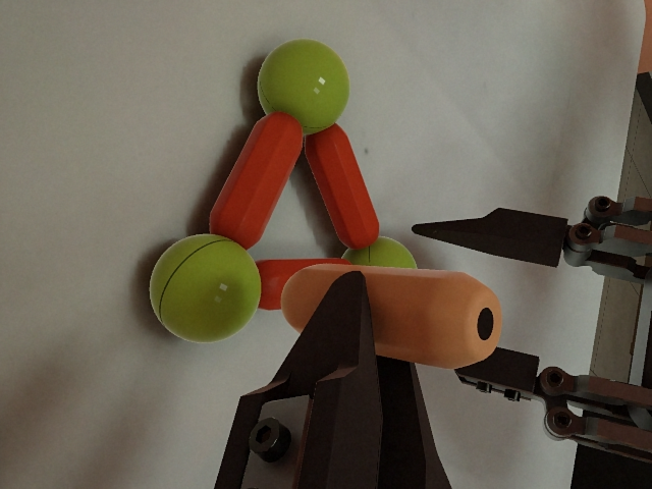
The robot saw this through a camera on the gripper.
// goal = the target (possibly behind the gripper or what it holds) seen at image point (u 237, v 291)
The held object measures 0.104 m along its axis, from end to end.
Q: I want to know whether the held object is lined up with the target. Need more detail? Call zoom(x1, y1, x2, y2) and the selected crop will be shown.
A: zoom(170, 200, 330, 360)
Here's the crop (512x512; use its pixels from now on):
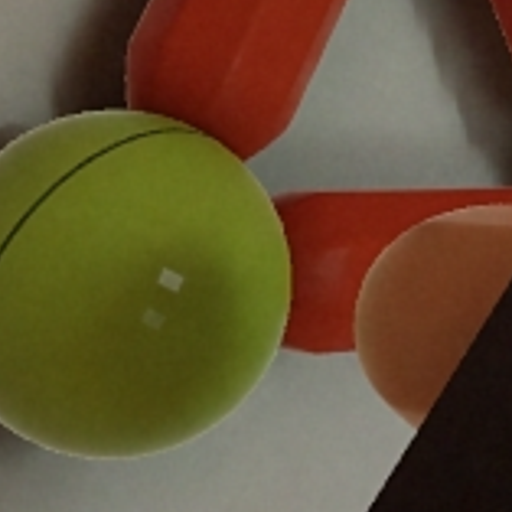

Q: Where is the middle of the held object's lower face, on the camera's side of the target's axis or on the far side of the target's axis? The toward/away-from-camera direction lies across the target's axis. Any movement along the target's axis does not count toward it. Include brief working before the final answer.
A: Leading end at (211, 292), target at (217, 293)
Gap along the axis ≈ 5.1 mm
Pushed straight on, it lands at (179, 288)
Its miss has a component of 37.7 px towards the camera
Scale that way ≈ 9.11 px/mm
Offset = 37.7 / 9.11 = 4.1 mm
Final answer: Camera's side

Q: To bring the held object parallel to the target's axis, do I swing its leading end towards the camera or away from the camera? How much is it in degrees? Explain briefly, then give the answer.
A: Leading end at (211, 292)
30 mm back along its center line: (443, 323)
If it were straight, that would be at (439, 315)
The difference has a component of 5.0 px away from the camera
At about 9.67 px/mm, that's 5.0 / 9.67 = 0.5 mm
Its rear end leans asin(0.5 / 30) = 1° that way, so its leading end points towards the camera
Final answer: Away, 1°

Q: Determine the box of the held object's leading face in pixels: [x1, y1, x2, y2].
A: [95, 157, 315, 437]

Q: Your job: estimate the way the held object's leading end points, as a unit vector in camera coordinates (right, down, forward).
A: [-0.71, -0.02, 0.71]

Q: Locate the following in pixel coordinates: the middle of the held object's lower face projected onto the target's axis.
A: (249, 296)
